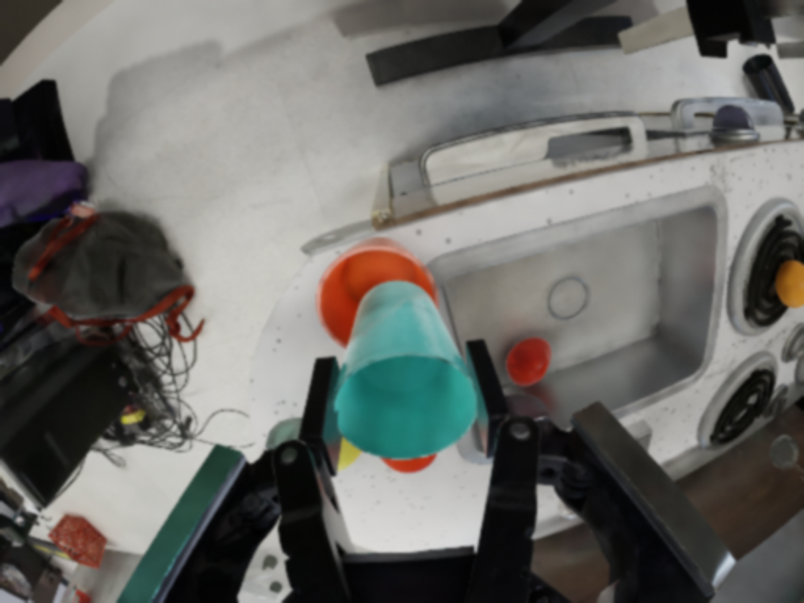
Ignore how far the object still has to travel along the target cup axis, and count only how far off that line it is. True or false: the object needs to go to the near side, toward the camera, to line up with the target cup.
True
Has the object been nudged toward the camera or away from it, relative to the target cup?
Away from it
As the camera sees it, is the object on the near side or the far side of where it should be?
the far side
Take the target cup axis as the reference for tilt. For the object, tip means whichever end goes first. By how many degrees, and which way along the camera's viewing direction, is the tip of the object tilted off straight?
2° toward the camera
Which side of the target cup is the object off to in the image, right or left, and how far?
Right, 9 mm
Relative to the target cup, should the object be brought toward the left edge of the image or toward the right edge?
It should be brought toward the left edge.
